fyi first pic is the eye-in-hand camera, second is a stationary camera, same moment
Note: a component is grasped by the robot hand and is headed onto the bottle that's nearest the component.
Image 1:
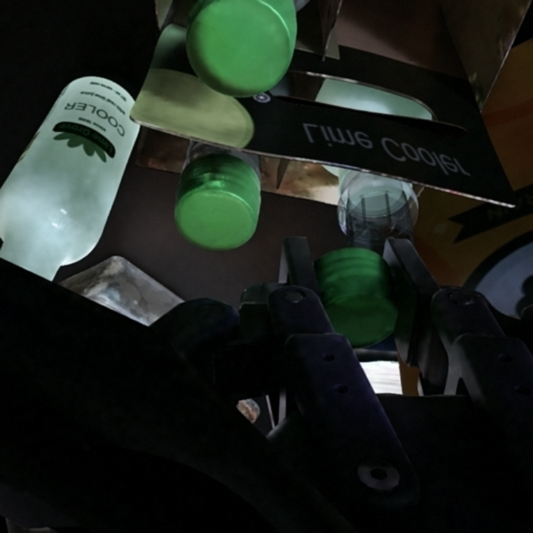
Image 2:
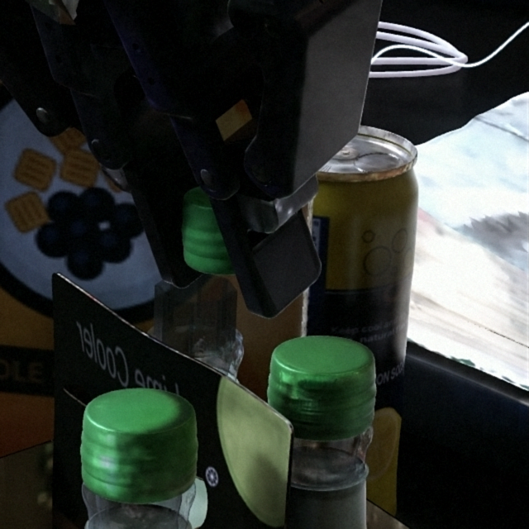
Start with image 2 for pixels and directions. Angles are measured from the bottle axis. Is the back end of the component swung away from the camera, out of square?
Yes

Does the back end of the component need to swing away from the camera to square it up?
No

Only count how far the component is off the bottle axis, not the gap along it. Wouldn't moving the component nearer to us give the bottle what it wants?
No

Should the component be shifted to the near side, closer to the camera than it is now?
No

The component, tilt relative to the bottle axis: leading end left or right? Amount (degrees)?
4° right

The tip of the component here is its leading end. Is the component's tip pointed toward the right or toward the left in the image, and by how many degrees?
Toward the right, 4°

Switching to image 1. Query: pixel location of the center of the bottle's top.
(381, 247)

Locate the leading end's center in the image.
(346, 277)

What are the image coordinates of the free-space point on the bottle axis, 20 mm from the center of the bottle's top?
(387, 297)

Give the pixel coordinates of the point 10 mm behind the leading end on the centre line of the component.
(351, 303)

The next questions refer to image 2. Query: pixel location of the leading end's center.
(235, 259)

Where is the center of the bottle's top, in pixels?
(195, 287)

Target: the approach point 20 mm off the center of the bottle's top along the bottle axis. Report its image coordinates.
(197, 215)

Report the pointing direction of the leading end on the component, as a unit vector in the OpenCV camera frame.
[0.03, 0.94, 0.33]

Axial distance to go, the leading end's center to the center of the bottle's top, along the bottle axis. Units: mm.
10.2 mm

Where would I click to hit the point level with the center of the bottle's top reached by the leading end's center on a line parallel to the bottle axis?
(233, 296)

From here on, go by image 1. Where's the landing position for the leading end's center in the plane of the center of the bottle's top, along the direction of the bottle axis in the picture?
(345, 252)

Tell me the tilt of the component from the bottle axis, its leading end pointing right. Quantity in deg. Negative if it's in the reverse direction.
-5

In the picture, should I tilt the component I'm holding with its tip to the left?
No
